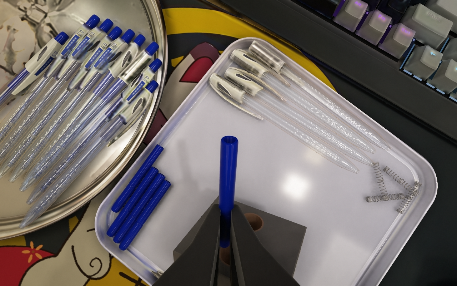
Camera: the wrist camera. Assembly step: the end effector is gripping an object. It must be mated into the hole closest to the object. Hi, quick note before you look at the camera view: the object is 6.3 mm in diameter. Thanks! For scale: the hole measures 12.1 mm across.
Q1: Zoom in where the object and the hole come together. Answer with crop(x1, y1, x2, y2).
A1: crop(170, 186, 270, 286)
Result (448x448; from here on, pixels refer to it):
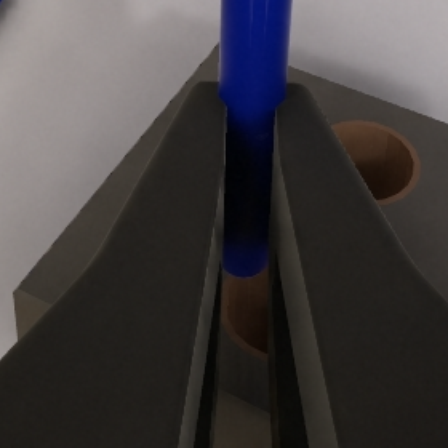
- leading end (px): (243, 258)
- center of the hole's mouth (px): (283, 303)
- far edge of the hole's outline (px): (285, 255)
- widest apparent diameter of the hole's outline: 116 px
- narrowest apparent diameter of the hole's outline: 99 px
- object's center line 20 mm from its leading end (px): (250, 123)
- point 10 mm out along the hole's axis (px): (288, 238)
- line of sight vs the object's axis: 36°
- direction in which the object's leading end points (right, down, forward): [-0.04, 0.85, 0.53]
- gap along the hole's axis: 6.6 mm
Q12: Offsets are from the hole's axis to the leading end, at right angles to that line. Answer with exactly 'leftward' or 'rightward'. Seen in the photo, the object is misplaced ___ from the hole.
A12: leftward
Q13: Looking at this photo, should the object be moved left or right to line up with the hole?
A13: It should be moved right.
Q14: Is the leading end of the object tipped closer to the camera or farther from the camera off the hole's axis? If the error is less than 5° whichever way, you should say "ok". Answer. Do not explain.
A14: ok
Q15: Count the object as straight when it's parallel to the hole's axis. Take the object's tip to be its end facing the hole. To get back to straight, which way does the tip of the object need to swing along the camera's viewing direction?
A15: Toward the camera
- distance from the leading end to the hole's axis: 4.4 mm
